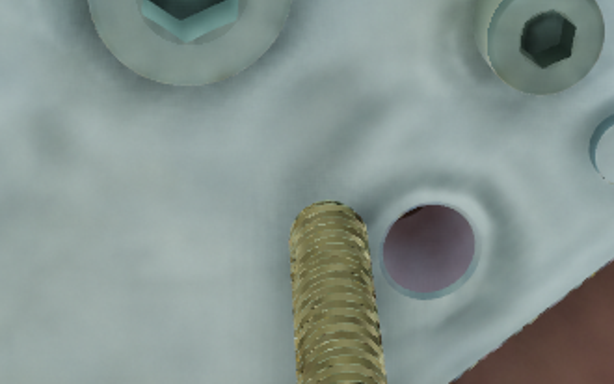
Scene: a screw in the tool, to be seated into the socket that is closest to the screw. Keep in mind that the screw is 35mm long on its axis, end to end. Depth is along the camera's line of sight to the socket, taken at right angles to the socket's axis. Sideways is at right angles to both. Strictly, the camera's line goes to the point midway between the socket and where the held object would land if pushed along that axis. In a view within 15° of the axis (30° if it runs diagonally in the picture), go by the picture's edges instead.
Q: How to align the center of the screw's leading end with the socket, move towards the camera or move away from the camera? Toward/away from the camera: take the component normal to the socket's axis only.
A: Away

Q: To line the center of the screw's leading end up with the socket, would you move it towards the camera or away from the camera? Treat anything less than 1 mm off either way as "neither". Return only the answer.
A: Away

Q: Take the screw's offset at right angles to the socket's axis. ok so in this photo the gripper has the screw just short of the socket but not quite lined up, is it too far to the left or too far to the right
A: too far to the left

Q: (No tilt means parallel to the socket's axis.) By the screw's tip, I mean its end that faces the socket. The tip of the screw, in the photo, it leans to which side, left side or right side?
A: right

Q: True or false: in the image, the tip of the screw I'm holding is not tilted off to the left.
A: True
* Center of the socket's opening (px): (430, 251)
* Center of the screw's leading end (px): (327, 227)
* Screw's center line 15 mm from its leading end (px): (340, 359)
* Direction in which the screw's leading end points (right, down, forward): [-0.07, -0.28, 0.96]
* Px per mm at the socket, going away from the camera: 13.1
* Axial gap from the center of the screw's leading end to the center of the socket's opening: 9.2 mm
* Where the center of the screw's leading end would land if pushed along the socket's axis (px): (305, 167)
